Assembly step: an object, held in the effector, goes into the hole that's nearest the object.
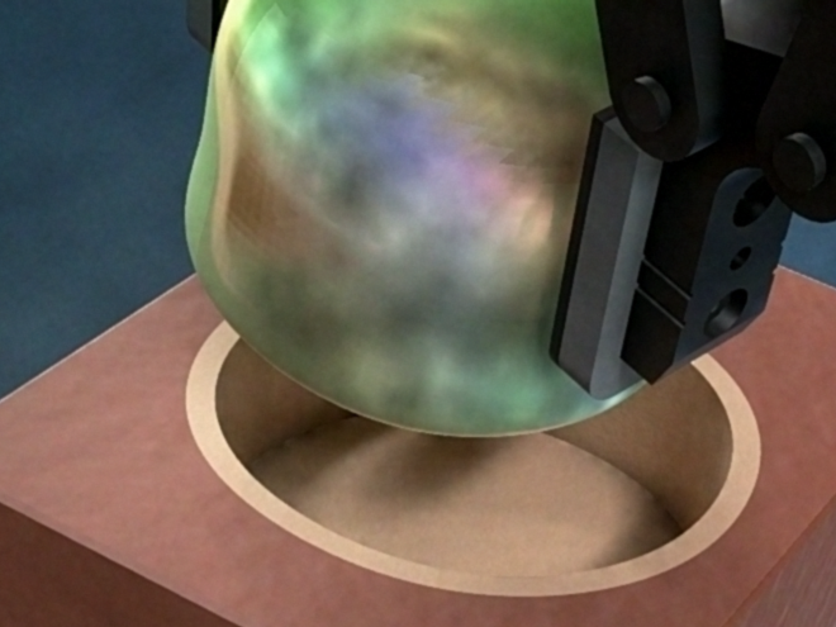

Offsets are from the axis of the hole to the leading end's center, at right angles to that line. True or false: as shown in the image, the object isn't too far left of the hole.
False

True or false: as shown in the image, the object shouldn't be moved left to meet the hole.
True

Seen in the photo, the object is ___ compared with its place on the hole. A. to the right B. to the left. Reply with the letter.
B

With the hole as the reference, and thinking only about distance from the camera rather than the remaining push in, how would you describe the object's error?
Further from the camera than the target

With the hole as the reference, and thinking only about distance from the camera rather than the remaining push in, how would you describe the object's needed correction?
Closer to the camera

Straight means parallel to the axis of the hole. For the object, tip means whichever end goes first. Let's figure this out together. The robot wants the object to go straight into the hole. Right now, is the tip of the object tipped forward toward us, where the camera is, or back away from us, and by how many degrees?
Back away from us, 8 degrees.

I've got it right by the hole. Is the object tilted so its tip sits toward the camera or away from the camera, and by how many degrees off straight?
Tip away from the camera, 8°

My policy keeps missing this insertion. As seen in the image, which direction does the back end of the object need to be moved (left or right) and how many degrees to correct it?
Left, 4 degrees

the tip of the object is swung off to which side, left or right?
left

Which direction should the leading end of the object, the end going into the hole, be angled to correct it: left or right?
right
